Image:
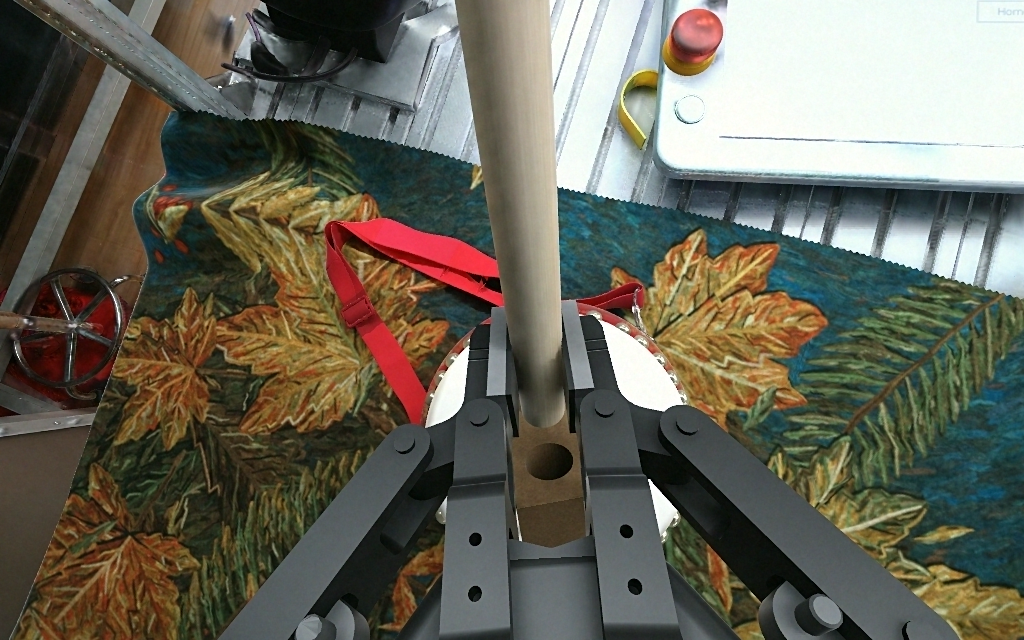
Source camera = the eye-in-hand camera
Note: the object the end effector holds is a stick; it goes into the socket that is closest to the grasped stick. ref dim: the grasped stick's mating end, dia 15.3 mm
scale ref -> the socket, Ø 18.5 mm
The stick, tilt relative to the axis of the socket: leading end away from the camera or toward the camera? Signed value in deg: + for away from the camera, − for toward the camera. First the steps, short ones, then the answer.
If it were straight, the stick would be seen about 50° from end-on
It's seen about 37° from end-on
Its back end leans 50 - 37 = 13° toward the camera, so its leading end points away from the camera
Answer: 13
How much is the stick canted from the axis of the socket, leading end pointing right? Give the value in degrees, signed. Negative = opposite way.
-1
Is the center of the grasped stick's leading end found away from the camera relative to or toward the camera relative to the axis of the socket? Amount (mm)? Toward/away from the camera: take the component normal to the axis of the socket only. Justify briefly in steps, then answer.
Leading end at (543, 411), socket at (548, 460)
Gap along the axis ≈ 24.6 mm
Pushed straight in, it lands at (549, 462)
Its miss has a component of 1.7 px toward the camera
Scale that way ≈ 2.0 px/mm
Offset = 1.7 / 2.0 = 0.8 mm
Answer: Toward, 0.8 mm
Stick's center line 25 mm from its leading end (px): (538, 363)
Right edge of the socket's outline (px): (573, 458)
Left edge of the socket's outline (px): (524, 463)
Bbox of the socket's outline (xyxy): [524, 443, 573, 480]
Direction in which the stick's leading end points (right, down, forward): [0.11, 0.75, 0.65]
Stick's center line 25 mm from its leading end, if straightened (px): (536, 351)
